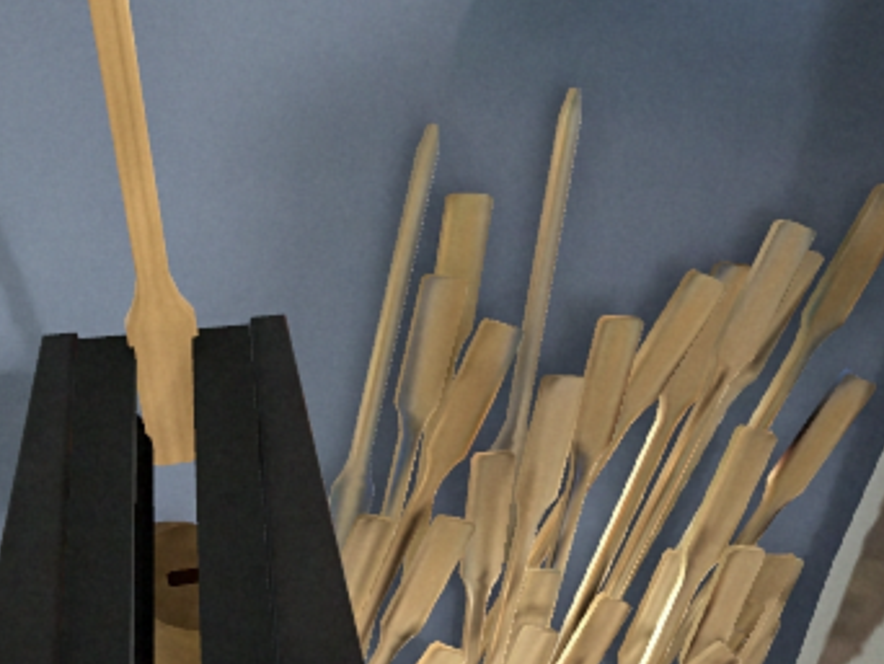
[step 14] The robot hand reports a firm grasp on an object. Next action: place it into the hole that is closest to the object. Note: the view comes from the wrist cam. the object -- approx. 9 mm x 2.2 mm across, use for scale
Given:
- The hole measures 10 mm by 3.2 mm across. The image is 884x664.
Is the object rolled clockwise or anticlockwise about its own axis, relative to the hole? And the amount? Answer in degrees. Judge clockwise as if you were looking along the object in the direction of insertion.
clockwise, 4°
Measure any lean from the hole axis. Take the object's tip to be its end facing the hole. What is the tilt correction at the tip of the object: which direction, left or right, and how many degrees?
Left, 6°
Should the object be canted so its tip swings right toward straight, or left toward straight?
Left
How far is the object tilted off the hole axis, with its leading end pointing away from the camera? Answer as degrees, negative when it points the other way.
+4
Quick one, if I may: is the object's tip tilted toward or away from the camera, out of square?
Away
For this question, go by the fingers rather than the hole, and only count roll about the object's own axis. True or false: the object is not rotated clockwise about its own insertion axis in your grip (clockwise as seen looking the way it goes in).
True
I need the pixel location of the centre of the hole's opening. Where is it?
(196, 575)
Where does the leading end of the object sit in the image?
(182, 456)
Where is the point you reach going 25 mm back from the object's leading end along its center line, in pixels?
(162, 336)
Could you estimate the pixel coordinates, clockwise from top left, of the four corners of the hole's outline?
(165, 572), (224, 563), (228, 578), (169, 587)
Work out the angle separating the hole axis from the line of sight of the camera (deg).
37°
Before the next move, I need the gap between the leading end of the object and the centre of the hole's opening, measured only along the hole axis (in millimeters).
29.3 mm
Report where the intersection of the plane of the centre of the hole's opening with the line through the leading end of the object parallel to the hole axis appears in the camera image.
(182, 576)
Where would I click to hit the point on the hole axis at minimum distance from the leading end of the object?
(198, 455)
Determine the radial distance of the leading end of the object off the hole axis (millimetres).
2.5 mm
